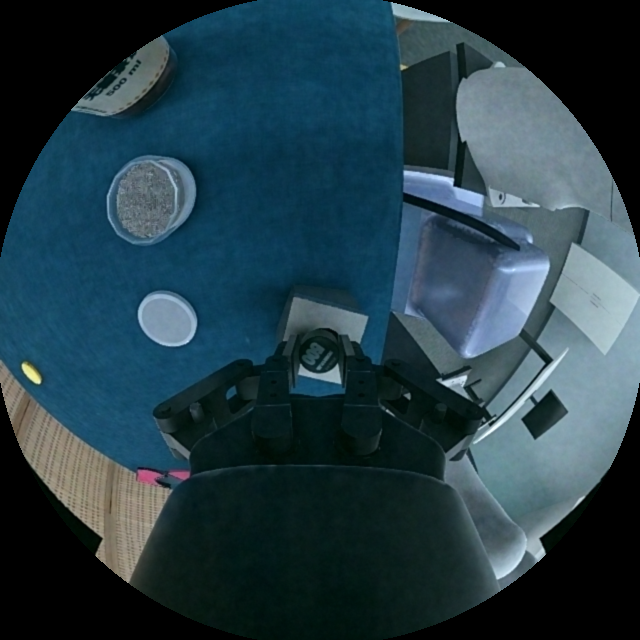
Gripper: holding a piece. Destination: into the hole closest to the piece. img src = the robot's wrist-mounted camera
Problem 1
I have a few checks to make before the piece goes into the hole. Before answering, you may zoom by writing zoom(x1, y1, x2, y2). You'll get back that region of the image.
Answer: zoom(290, 300, 390, 400)
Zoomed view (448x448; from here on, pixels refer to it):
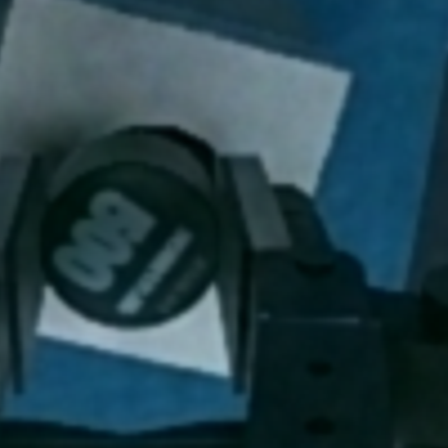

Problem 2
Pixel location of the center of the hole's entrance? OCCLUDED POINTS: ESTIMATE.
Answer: (150, 208)

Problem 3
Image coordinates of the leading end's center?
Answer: (131, 212)

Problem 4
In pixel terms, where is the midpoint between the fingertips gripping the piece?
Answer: (130, 227)

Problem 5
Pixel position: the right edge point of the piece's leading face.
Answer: (216, 203)

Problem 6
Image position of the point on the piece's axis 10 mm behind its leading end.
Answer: (130, 237)

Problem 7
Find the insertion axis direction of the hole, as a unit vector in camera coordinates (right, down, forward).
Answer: [-0.03, -0.21, 0.98]

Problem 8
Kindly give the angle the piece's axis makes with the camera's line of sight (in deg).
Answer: 23

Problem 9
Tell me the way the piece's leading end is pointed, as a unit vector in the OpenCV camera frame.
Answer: [0.00, -0.28, 0.96]

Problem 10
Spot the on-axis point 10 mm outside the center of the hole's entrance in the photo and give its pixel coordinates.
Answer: (153, 228)

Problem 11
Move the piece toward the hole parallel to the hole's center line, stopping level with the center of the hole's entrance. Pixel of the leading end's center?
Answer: (130, 206)
